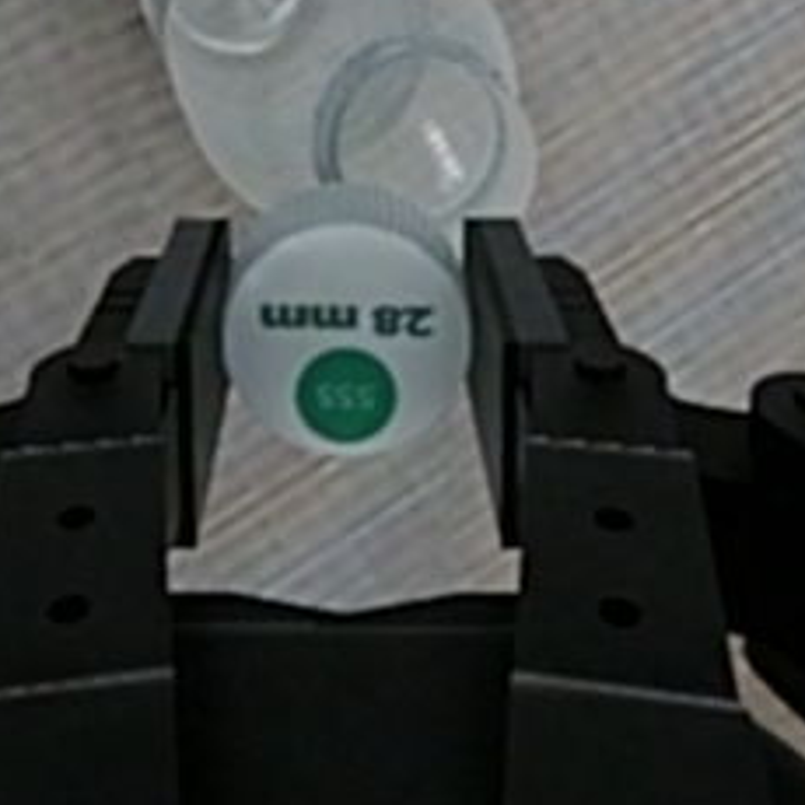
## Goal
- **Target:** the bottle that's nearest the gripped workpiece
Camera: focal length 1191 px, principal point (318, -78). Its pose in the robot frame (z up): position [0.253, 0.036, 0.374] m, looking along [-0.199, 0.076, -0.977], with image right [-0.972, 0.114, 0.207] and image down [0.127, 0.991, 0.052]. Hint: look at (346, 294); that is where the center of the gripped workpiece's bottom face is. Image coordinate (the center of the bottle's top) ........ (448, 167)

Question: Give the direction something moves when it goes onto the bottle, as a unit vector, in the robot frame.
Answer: [0.00, 0.00, -1.00]
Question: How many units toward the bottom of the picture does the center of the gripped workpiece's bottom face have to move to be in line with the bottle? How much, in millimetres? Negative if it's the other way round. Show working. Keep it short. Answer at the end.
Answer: Leading end at (346, 294), bottle at (448, 167)
Gap along the axis ≈ 5.7 mm
Pushed straight on, it lands at (336, 279)
Its miss has a component of 104.8 px toward the bottom of the picture
Scale that way ≈ 7.2 px/mm
Offset = 104.8 / 7.2 = 14.6 mm
Final answer: -14.6
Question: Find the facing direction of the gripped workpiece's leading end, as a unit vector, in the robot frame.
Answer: [-0.23, -0.03, -0.97]
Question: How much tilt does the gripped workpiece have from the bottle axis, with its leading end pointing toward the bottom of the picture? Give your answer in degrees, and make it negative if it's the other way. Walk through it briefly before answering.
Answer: Leading end at (346, 294)
10 mm back along its center line: (346, 328)
If it were straight, that would be at (365, 323)
The difference has a component of 4.8 px toward the bottom of the picture
At about 7.98 px/mm, that's 4.8 / 7.98 = 0.6 mm
Its tail end leans asin(0.6 / 10) = 3° that way, so its leading end points toward the top of the picture
Final answer: -3
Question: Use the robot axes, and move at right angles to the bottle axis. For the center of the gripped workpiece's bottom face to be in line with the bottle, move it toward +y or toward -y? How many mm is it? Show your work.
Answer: Move to the right ≈ 15.8 mm, along [-0.99, 0.12, 0.00]
Move toward the bottom of the picture ≈ -14.6 mm, along [0.12, 0.99, 0.00]
y: 15.8 × 0.12 + -14.6 × 0.99 = -12.6 mm
Final answer: -y, 12.6 mm
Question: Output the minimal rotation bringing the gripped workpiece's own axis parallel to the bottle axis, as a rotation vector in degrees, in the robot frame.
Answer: [2, -13, 0]
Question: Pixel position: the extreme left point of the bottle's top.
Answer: (356, 172)
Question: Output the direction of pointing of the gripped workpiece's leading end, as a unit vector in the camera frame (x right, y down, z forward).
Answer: [0.02, -0.11, 0.99]
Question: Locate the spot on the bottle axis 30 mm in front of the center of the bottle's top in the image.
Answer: (531, 233)
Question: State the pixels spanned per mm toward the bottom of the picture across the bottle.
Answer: 7.2
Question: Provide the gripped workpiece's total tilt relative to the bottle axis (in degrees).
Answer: 14 degrees
